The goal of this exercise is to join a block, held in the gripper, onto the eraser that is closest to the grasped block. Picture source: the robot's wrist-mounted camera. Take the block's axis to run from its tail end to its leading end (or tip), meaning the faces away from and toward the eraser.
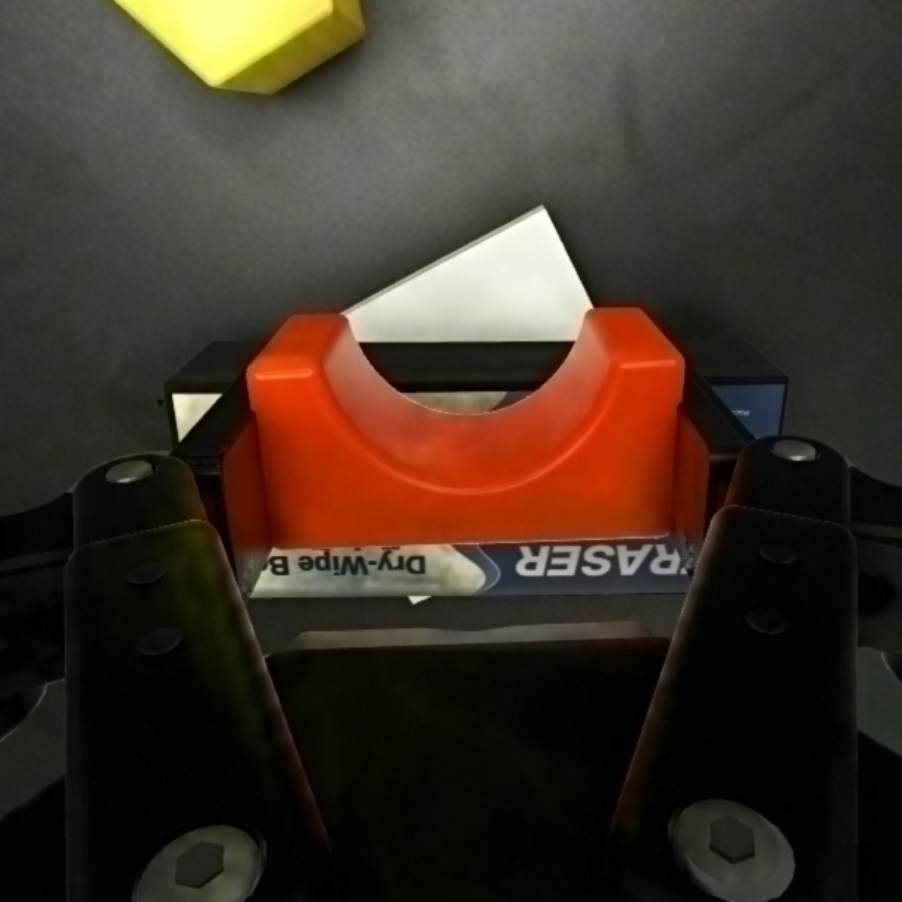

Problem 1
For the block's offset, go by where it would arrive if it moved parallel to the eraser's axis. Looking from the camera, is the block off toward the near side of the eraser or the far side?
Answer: Near side

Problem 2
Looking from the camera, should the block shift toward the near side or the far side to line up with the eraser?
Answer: Far side

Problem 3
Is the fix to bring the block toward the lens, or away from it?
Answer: Away from the lens, 30.0 mm.

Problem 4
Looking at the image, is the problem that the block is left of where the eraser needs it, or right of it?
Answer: It's left of it.

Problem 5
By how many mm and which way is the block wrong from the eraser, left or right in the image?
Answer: 1.8 mm left
